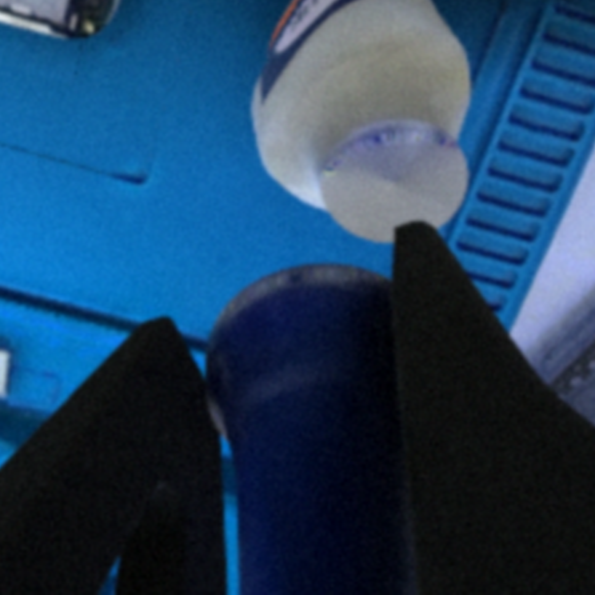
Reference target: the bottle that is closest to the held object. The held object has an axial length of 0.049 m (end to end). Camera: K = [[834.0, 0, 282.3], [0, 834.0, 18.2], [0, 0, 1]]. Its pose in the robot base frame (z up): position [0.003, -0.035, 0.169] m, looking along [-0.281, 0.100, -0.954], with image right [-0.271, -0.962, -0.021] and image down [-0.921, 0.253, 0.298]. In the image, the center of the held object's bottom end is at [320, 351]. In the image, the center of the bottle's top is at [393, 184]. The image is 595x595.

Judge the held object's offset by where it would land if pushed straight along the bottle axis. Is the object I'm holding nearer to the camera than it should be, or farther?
It's farther than it should be.
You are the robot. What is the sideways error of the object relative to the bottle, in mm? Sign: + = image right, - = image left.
-10 mm
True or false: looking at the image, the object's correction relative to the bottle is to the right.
True
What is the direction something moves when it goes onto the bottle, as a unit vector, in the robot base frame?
[0.00, 0.00, -1.00]
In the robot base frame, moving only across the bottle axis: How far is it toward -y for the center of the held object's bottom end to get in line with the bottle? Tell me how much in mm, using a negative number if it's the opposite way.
11
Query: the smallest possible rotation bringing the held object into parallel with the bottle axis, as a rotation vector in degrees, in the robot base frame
[-1, 0, 0]
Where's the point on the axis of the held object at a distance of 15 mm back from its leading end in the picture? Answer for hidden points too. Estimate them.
[326, 472]
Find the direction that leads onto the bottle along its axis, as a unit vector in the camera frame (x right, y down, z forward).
[0.02, -0.30, 0.95]
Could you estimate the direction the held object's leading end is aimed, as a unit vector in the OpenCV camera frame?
[0.01, -0.29, 0.96]
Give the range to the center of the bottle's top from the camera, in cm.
10.4 cm
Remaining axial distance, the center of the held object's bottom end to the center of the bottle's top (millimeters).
20 mm
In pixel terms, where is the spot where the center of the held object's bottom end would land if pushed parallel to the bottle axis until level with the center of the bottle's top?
[316, 240]
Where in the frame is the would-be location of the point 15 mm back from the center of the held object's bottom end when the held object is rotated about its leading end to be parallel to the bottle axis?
[324, 473]
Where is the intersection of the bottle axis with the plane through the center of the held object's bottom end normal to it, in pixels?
[415, 285]
